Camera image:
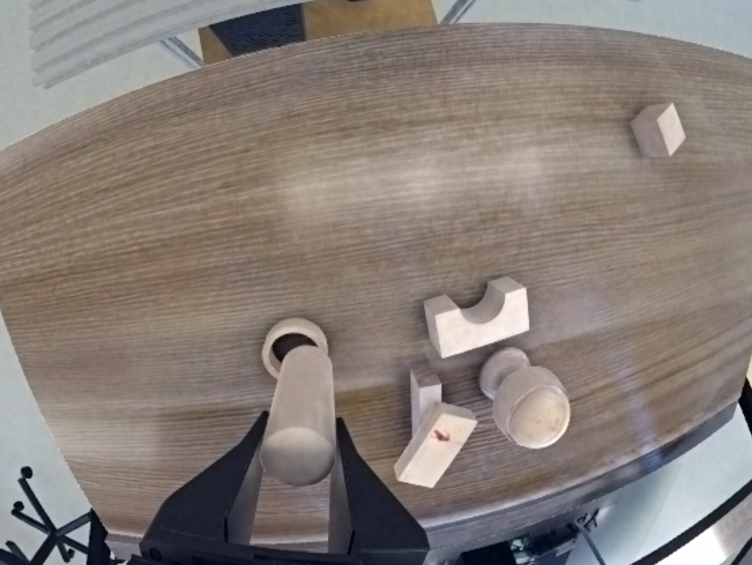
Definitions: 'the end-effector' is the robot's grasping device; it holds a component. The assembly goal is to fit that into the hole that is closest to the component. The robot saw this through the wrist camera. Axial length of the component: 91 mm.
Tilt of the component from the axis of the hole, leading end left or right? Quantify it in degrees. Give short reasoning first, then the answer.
Leading end at [306, 368]
50 mm back along its center line: [303, 409]
If it were straight, that would be at [301, 415]
The difference has a component of 0.2 px right
At about 2.06 px/mm, that's 0.2 / 2.06 = 0.1 mm
Its rear end leans asin(0.1 / 50) = 0° that way
Final answer: 0 degrees
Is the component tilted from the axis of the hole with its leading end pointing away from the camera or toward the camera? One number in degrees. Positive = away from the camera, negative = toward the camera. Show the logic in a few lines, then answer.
If it were straight, the component would be seen about 28° from end-on
It's seen about 23° from end-on
Its rear end leans 28 - 23 = 5° toward the camera, so its leading end points away from the camera
Final answer: 5
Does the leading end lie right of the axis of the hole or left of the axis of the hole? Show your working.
Leading end at [306, 368], hole at [294, 356]
Gap along the axis ≈ 15.4 mm
Pushed straight in, it lands at [308, 357]
Its miss has a component of 13.5 px right
Scale that way ≈ 1.57 px/mm
Offset = 13.5 / 1.57 = 8.6 mm
Final answer: Right
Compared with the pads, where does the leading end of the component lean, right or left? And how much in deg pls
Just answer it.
0 degrees
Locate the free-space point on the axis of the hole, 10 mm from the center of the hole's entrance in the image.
[293, 363]
